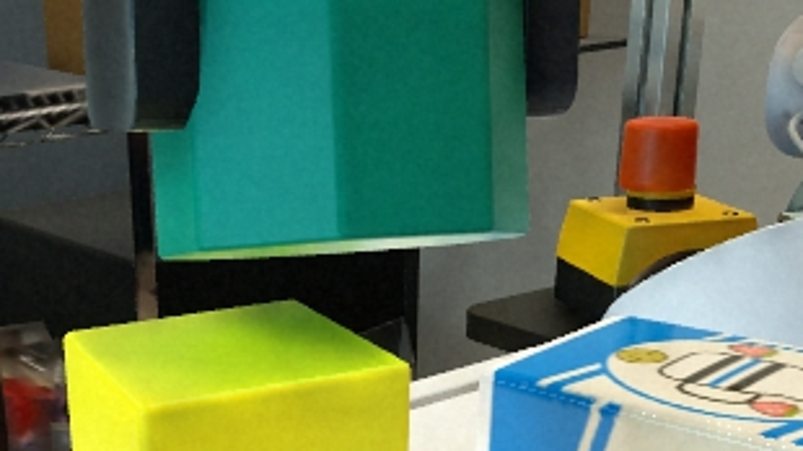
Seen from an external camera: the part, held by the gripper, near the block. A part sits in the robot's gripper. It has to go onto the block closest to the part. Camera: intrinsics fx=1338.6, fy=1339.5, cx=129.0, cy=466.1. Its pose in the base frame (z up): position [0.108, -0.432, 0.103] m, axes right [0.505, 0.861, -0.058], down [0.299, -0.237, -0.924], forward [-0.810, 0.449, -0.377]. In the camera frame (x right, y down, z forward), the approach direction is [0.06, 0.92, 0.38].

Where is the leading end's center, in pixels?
x=340, y=248
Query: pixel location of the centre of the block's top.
x=226, y=345
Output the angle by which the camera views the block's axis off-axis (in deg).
72.8
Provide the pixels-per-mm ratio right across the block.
9.2
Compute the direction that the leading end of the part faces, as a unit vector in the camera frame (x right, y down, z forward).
[0.06, 0.99, 0.12]
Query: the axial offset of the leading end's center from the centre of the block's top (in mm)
9
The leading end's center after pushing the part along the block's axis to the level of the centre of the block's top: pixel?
x=340, y=325
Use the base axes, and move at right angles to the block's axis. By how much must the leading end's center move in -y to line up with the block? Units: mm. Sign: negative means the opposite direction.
14
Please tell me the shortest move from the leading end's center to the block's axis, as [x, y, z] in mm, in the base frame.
[-2.2, -14.0, 0.0]
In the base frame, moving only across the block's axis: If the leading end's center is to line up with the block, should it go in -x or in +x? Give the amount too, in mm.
2 mm -x
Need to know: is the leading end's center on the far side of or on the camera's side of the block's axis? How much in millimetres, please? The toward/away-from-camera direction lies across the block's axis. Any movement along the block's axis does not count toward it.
7 mm to the far side
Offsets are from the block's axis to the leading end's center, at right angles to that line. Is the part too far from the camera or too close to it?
Too far from the camera, by 7 mm.
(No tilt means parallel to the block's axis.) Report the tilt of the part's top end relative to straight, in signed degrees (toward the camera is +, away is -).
-15.0°
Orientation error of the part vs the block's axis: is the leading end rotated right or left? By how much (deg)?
1.8 deg right
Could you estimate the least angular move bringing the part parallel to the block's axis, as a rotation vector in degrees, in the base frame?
[7, 13, 0]
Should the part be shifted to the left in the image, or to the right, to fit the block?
It should be shifted to the left.
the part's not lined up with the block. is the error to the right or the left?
to the right
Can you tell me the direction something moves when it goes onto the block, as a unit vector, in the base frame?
[0.00, 0.00, -1.00]
